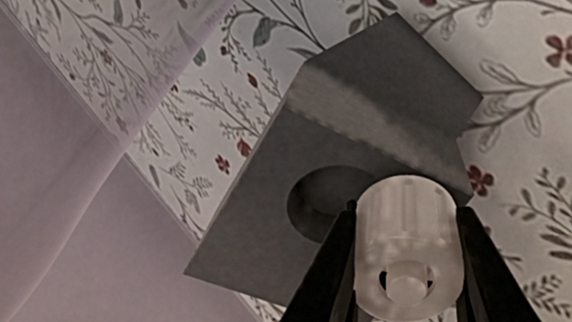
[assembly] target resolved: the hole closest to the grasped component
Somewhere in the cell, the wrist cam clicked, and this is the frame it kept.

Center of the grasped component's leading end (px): [405, 218]
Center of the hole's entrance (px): [339, 207]
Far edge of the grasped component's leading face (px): [403, 257]
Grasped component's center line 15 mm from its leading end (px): [406, 267]
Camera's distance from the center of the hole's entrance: 11.8 cm
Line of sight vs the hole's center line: 44°
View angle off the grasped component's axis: 44°
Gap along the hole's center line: 6.1 mm
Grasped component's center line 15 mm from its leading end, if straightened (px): [409, 268]
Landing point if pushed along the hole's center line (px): [403, 201]
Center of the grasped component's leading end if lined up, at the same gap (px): [336, 224]

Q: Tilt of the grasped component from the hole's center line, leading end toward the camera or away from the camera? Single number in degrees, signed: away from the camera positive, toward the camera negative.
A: 1

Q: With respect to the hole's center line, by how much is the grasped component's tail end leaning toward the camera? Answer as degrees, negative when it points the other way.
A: 1

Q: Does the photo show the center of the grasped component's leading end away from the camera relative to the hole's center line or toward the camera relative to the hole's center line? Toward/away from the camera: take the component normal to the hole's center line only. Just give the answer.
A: Toward

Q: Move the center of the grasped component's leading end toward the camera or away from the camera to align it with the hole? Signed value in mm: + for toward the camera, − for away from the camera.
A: -1.4

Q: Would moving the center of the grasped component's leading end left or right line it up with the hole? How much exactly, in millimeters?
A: Left, 18.4 mm

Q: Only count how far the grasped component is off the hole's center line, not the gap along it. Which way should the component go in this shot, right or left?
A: It should go left.

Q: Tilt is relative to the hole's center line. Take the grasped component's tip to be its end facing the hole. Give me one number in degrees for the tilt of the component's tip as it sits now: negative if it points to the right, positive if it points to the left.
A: -3°
